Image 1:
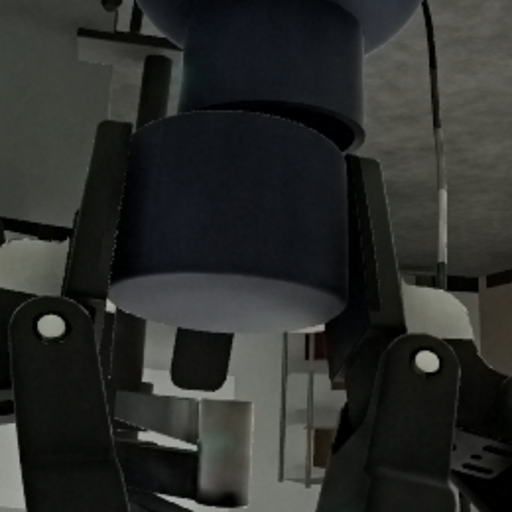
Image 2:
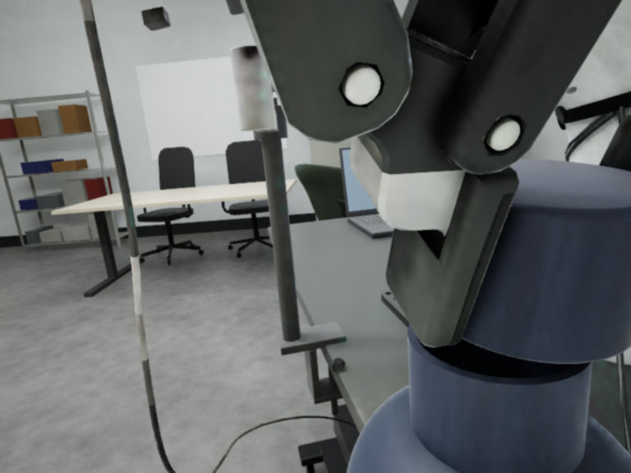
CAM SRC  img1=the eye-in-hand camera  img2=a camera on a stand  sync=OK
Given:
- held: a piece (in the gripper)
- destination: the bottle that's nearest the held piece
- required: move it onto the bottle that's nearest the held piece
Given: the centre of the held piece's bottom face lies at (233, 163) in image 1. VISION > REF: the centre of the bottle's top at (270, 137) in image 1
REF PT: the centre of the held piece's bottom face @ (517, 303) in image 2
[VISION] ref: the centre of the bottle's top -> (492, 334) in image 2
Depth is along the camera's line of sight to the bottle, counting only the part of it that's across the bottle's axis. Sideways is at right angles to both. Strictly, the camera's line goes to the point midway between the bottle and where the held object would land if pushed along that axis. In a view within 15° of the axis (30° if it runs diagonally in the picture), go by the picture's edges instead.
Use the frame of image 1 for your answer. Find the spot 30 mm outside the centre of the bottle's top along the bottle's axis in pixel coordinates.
(264, 292)

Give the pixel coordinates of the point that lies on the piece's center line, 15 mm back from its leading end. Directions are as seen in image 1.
(229, 238)

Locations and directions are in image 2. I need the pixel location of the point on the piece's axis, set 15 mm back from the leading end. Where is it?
(528, 240)

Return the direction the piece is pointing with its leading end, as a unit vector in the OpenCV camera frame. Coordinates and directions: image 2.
[0.03, 0.93, 0.36]

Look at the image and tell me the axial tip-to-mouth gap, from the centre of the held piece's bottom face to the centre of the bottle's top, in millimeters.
5.8

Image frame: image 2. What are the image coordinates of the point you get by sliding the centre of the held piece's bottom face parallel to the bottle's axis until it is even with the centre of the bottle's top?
(516, 327)

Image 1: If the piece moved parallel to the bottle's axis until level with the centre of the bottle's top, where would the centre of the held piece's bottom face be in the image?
(235, 135)

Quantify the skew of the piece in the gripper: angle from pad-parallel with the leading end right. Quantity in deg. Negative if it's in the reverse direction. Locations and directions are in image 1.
-1

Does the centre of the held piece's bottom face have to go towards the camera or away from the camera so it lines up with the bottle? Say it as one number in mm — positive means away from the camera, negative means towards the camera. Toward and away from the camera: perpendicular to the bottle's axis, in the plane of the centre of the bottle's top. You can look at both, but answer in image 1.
0.3

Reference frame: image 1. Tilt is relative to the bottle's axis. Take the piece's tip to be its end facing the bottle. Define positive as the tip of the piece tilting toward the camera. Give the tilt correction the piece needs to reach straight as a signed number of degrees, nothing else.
8

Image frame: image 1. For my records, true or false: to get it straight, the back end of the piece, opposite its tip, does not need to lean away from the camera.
False

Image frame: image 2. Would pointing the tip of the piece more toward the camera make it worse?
No

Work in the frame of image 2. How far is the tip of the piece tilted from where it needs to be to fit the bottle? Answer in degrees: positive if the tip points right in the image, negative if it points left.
-6°

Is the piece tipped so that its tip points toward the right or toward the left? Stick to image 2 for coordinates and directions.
Its tip points toward the left.
